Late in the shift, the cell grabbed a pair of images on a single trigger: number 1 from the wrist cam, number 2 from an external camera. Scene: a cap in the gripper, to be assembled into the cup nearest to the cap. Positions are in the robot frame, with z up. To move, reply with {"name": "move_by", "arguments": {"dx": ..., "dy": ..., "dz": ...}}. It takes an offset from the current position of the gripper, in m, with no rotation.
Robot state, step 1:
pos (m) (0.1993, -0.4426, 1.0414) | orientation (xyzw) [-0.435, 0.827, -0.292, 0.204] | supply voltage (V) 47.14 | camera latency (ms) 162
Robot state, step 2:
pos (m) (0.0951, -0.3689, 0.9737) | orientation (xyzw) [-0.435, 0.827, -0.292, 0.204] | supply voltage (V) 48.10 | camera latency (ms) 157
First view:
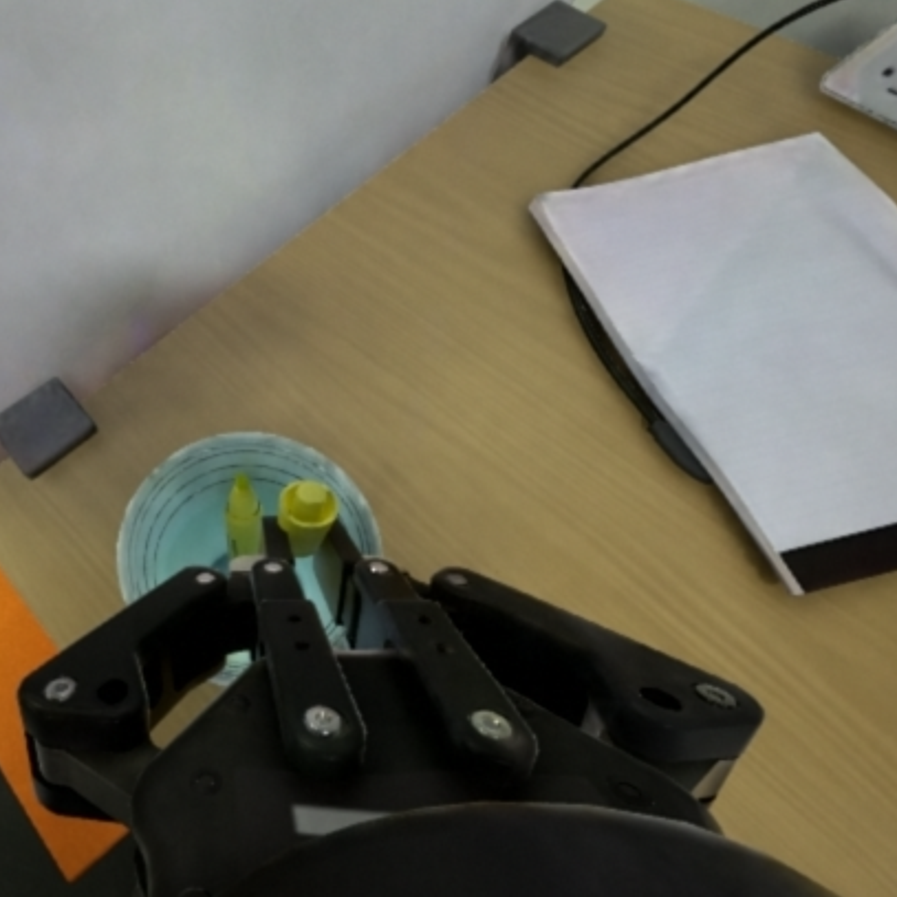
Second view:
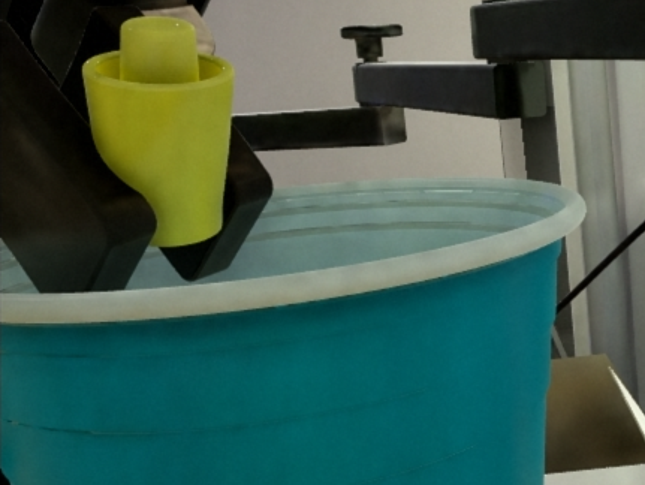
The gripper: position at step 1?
(0.1993, -0.4426, 1.0414)
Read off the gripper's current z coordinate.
0.9737
